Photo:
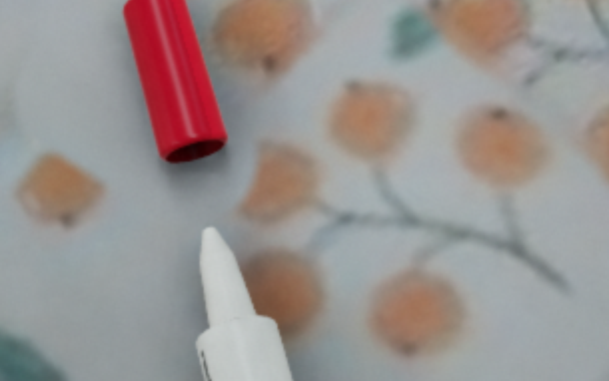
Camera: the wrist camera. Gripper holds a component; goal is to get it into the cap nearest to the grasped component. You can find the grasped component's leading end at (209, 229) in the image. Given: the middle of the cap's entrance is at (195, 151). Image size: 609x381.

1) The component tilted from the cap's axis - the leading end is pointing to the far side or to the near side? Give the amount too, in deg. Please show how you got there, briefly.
If it were straight, the component would be seen about 79° from end-on
It's seen about 63° from end-on
Its rear end leans 79 - 63 = 16° to the near side, so its leading end points to the far side
=> far side, 16 degrees
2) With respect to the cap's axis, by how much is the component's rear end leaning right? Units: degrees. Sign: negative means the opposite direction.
-1
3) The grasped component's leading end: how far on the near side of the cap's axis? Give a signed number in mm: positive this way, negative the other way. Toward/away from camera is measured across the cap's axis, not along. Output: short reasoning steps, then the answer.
Leading end at (209, 229), cap at (195, 151)
Gap along the axis ≈ 17.9 mm
Pushed straight in, it lands at (188, 156)
Its miss has a component of 3.0 px to the far side
Scale that way ≈ 1.19 px/mm
Offset = 3.0 / 1.19 = 2.5 mm
=> -2.5
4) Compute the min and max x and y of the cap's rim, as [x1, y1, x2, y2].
[165, 139, 223, 162]
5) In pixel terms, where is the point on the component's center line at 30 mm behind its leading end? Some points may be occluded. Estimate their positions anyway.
(240, 350)
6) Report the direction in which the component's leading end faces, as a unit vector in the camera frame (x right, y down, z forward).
[-0.24, -0.87, 0.44]
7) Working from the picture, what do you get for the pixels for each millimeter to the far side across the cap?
1.2
